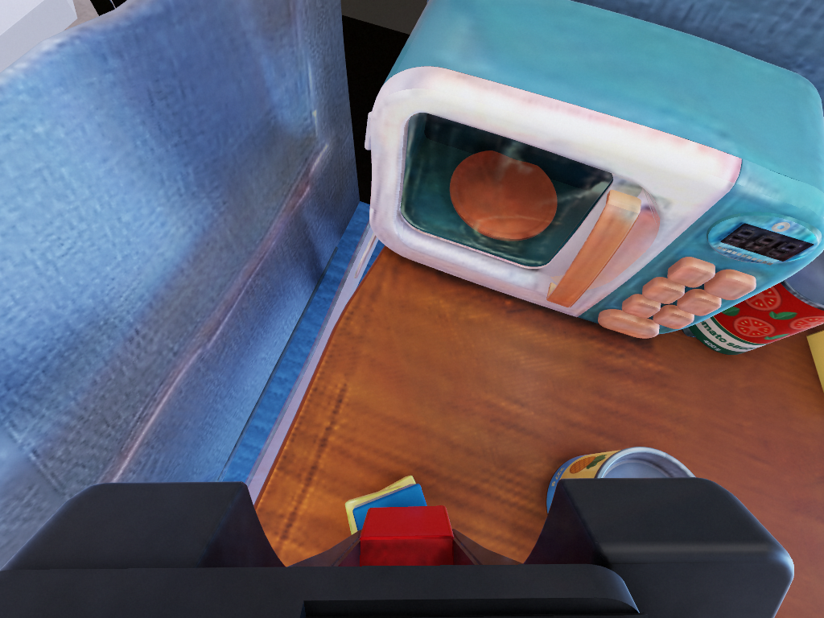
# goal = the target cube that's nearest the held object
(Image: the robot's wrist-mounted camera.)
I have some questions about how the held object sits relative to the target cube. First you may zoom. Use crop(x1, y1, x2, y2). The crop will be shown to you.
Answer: crop(270, 398, 490, 618)
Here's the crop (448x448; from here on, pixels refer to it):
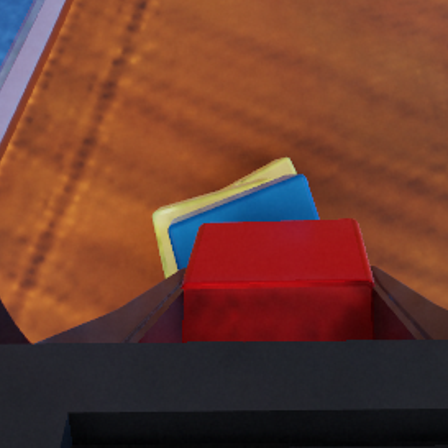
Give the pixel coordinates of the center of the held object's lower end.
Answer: (279, 304)
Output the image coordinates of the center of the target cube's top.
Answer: (260, 276)
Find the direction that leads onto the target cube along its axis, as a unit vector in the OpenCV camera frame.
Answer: [-0.10, 0.39, 0.91]
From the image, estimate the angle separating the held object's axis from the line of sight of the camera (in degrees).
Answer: 22
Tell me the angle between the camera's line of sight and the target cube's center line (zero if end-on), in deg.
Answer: 7
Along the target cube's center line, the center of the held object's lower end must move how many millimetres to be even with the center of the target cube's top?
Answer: Can't tell exactly from nearly end-on: roughly 0 to 15 mm. A look from the side would settle it.
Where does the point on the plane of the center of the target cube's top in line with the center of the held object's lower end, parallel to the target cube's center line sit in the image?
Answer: (276, 299)
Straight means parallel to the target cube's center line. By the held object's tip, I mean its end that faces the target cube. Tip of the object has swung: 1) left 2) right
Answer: 2
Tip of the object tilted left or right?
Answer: Right
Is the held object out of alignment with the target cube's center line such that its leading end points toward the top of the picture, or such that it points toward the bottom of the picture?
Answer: Up
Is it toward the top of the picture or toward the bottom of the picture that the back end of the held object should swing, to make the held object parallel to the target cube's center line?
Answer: Up
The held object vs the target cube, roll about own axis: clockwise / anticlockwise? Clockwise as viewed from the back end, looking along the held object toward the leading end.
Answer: Clockwise
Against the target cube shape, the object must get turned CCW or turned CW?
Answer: CCW
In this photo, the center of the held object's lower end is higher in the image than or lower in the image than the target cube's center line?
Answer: Lower
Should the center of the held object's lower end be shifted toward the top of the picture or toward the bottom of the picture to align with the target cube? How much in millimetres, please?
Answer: 4 mm up
